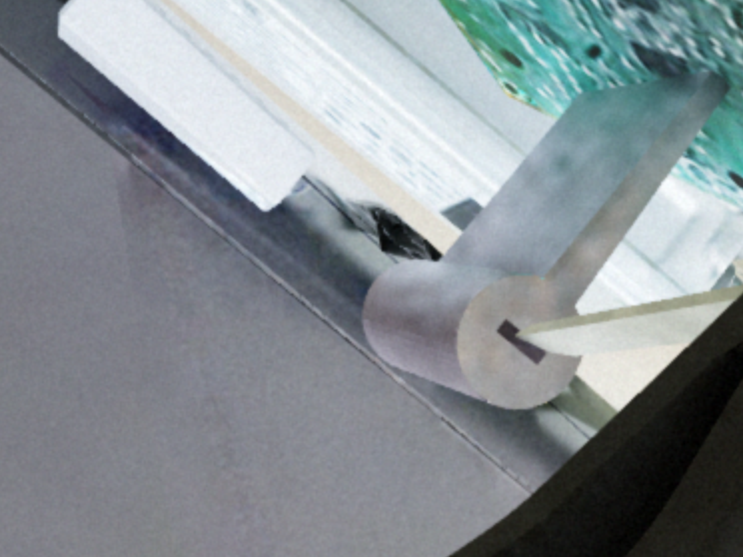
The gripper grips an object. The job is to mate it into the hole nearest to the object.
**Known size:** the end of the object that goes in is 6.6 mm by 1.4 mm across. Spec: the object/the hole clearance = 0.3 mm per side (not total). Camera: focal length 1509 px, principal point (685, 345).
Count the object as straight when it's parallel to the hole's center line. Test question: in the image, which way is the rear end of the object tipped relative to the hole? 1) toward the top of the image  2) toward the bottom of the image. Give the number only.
1
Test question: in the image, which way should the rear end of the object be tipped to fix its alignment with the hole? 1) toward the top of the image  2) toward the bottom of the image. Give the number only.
2
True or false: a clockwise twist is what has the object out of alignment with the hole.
False
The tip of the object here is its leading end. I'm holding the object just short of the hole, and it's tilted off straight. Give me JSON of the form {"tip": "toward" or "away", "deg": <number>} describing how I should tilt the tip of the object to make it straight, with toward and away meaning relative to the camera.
{"tip": "toward", "deg": 4}
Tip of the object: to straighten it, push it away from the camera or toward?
Toward
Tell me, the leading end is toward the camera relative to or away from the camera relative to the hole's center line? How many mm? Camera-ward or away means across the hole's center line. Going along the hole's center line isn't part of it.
away, 0.4 mm
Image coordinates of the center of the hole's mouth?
(521, 342)
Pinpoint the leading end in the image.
(533, 343)
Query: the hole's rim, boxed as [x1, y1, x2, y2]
[496, 318, 546, 365]
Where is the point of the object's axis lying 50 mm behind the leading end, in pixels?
(693, 319)
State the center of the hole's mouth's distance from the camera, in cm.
19.6 cm
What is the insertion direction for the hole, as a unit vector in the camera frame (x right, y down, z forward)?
[-0.43, -0.09, 0.90]
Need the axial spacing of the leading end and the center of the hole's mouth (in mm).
3.2 mm
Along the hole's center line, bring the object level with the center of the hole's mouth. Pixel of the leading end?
(525, 341)
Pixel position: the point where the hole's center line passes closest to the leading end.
(530, 344)
